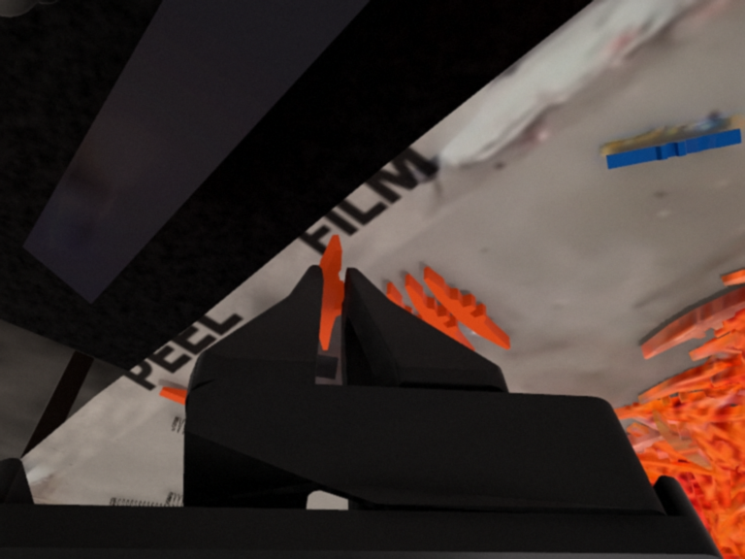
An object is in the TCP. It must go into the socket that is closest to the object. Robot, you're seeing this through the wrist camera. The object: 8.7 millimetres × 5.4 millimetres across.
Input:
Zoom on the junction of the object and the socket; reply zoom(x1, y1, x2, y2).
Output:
zoom(210, 280, 390, 460)
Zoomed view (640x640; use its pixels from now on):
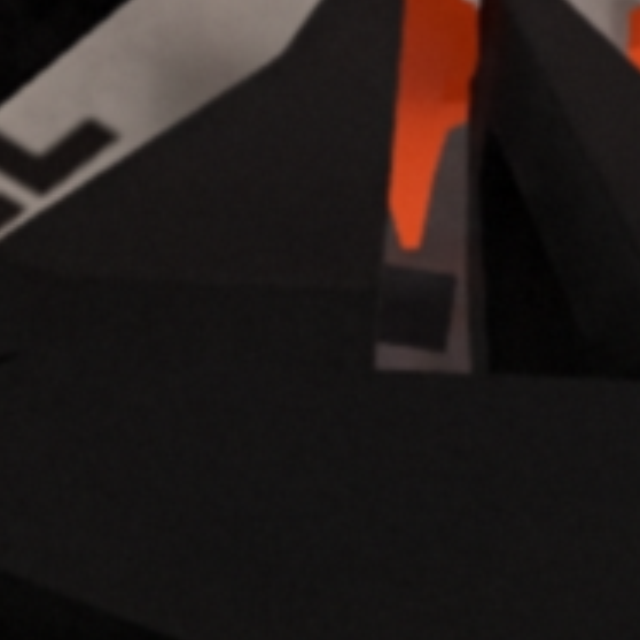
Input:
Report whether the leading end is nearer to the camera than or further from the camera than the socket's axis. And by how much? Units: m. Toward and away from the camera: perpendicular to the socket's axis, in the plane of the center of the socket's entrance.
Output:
0.002 m nearer
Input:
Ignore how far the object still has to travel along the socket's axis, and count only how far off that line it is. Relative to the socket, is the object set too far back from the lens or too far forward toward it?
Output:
Too far forward toward the lens, 2 mm.
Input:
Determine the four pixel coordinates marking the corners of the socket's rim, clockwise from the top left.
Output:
[331, 254], [457, 275], [446, 353], [316, 332]
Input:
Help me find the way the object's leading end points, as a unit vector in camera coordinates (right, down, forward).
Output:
[-0.15, 0.62, 0.77]
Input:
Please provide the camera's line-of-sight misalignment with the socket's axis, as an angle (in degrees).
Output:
35
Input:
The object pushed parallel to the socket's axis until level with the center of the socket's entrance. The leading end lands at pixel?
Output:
[388, 321]
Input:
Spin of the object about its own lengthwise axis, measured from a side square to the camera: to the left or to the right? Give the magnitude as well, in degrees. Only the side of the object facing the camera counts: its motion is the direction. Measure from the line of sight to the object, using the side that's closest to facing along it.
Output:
16 degrees right
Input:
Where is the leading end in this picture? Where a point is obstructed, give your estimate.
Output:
[404, 222]
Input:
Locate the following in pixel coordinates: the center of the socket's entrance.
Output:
[388, 303]
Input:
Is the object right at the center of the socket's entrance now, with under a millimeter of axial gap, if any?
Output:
no
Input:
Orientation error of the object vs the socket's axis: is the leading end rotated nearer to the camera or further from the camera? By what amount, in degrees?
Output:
4 degrees further
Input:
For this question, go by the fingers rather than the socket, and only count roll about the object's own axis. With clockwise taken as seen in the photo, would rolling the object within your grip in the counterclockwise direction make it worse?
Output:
Yes
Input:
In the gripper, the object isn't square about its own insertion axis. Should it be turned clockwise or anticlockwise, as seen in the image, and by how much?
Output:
clockwise, 10°
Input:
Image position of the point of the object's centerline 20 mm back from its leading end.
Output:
[425, 90]
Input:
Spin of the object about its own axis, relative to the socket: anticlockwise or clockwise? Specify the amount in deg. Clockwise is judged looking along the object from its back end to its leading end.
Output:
17 degrees anticlockwise
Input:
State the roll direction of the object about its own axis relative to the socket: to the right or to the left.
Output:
right
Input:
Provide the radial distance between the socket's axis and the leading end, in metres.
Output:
0.002
